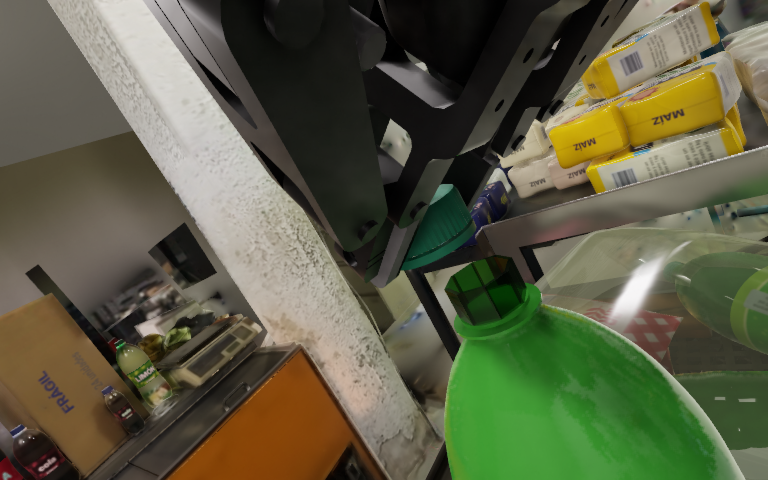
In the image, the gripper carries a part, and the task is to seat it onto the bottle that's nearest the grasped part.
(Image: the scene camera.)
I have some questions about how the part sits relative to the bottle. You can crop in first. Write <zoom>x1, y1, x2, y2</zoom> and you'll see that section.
<zoom>340, 190, 530, 380</zoom>
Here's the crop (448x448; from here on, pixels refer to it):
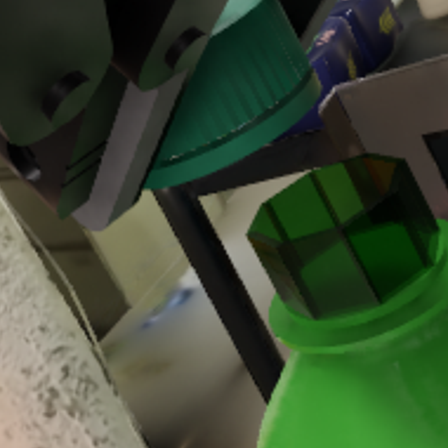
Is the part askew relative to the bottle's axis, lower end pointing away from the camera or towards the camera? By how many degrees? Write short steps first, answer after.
If it were straight, the part would be seen about 75° from end-on
It's seen about 73° from end-on
Its top leans 75 - 73 = 2° towards the camera, so its lower end points away from the camera
Final answer: 2 degrees away
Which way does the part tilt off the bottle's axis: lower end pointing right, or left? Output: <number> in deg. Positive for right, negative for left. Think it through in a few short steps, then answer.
Lower end at (220, 130)
10 mm back along its center line: (189, 71)
If it were straight, that would be at (188, 71)
The difference has a component of 0.7 px right
At about 7.02 px/mm, that's 0.7 / 7.02 = 0.1 mm
Its top leans asin(0.1 / 10) = 1° that way, so its lower end points left
Final answer: -1
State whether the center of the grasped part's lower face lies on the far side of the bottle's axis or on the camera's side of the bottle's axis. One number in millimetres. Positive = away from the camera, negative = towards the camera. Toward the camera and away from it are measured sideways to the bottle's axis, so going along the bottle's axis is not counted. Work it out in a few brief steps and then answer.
Lower end at (220, 130), bottle at (323, 197)
Gap along the axis ≈ 17.3 mm
Pushed straight on, it lands at (273, 229)
Its miss has a component of 7.1 px towards the camera
Scale that way ≈ 2.55 px/mm
Offset = 7.1 / 2.55 = 2.8 mm
Final answer: -2.8
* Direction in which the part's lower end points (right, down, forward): [0.47, 0.85, 0.21]
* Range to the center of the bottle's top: 13.9 cm
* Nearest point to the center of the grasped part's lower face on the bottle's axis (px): (272, 98)
